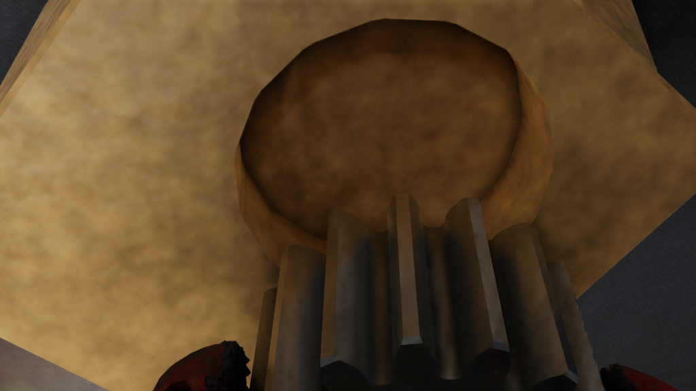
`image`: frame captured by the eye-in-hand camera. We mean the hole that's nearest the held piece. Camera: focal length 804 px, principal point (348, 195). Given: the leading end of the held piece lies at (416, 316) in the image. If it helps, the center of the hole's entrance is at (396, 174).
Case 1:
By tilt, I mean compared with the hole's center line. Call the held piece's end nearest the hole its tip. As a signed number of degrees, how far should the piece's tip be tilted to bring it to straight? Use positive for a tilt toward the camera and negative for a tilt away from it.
-3.3°

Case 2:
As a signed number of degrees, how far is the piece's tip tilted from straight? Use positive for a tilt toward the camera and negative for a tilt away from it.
+3.3°

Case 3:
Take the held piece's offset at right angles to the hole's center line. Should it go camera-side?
Yes.

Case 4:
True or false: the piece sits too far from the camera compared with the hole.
True

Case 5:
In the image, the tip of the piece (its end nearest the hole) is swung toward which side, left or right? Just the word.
right

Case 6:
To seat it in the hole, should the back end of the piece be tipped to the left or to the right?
right
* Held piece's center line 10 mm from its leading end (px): (420, 371)
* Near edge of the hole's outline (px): (353, 25)
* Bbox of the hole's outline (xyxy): [234, 19, 553, 303]
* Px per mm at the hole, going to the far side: 6.4
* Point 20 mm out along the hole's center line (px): (422, 256)

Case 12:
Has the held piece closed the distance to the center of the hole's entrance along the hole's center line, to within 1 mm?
No
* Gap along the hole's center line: 8.7 mm
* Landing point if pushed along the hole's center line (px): (406, 279)
